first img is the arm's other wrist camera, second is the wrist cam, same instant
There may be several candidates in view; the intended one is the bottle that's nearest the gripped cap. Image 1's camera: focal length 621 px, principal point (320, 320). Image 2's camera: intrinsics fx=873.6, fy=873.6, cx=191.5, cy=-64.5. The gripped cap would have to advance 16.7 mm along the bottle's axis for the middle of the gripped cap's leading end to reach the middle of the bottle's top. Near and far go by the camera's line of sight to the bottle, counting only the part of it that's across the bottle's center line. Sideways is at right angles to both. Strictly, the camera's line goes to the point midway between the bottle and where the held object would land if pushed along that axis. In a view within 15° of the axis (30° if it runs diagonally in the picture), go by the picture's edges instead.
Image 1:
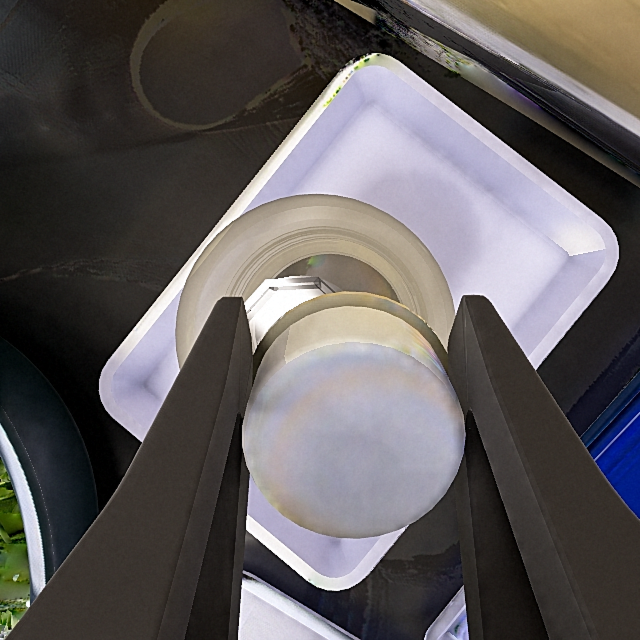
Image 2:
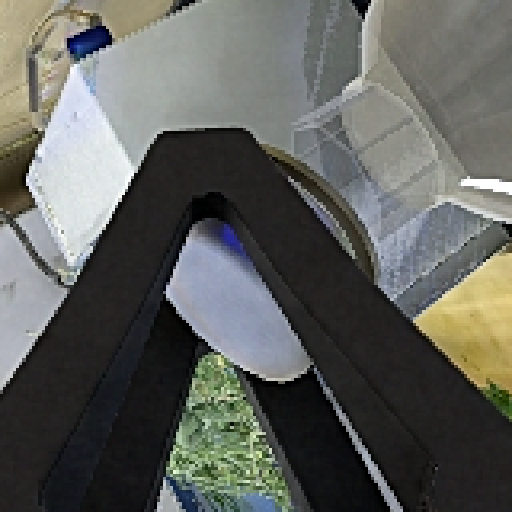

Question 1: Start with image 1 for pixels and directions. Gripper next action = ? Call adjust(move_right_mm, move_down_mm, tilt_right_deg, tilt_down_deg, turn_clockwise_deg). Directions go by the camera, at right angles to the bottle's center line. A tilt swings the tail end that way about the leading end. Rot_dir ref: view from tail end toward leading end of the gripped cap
adjust(-10.0, -7.3, -1, -17, 0)

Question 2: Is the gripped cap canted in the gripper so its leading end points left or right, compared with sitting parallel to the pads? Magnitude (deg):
0°
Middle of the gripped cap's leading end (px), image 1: (349, 391)
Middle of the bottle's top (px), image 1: (294, 342)
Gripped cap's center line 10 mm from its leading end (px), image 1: (351, 419)
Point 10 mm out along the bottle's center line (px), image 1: (290, 344)
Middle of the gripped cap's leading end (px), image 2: (288, 223)
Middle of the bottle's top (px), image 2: (333, 182)
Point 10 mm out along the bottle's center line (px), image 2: (290, 210)
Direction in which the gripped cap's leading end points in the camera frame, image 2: [0.62, -0.47, 0.62]
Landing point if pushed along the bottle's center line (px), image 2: (365, 173)
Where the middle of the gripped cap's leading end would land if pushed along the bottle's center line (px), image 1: (348, 381)

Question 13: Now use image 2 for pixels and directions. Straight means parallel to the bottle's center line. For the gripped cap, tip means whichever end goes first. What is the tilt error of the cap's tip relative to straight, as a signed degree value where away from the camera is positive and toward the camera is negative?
+9°

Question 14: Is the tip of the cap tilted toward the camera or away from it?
away
